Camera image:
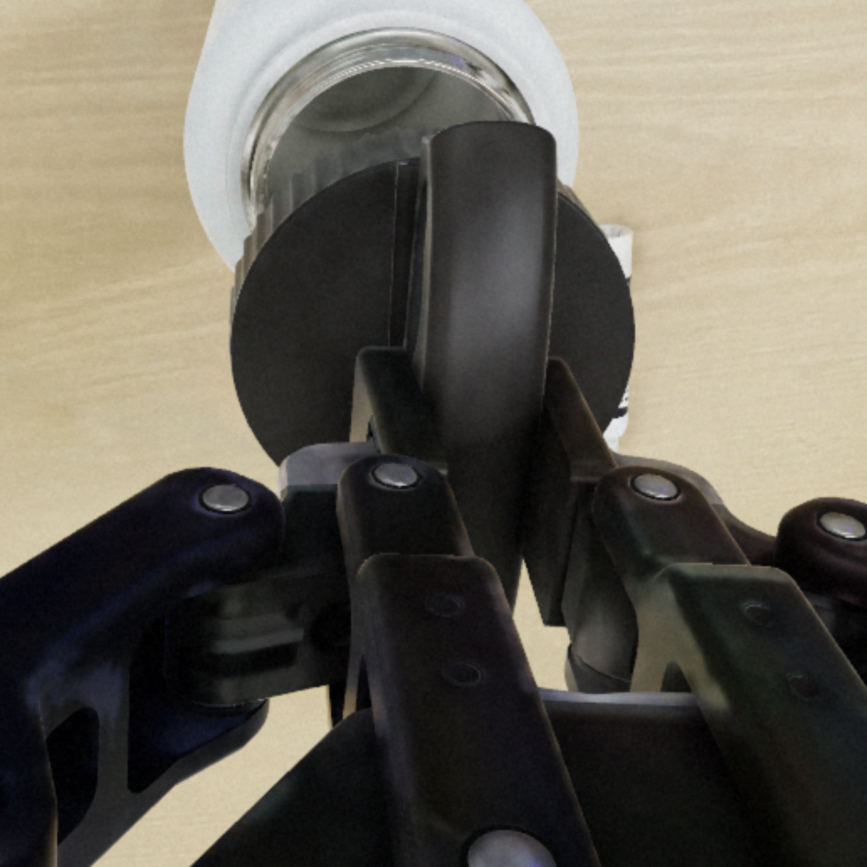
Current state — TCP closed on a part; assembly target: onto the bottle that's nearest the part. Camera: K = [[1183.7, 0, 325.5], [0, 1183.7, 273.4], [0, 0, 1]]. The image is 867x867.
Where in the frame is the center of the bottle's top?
[399, 201]
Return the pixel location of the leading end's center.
[420, 308]
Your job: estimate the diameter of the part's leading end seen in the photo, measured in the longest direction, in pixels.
379 px
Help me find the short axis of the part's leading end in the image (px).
347 px
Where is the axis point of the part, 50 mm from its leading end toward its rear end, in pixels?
[459, 435]
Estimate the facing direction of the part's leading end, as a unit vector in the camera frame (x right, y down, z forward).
[-0.04, -0.34, 0.94]
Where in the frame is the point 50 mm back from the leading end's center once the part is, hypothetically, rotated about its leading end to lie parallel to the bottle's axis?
[463, 443]
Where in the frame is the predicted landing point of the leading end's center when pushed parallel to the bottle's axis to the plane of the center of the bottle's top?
[404, 260]
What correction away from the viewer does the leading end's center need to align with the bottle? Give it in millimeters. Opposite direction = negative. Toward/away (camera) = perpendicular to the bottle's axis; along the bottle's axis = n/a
-12.2
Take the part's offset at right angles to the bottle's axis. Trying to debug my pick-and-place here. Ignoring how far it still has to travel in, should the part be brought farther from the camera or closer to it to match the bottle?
Closer
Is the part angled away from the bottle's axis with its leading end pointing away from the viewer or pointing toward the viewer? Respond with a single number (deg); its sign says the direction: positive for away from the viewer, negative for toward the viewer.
1.5
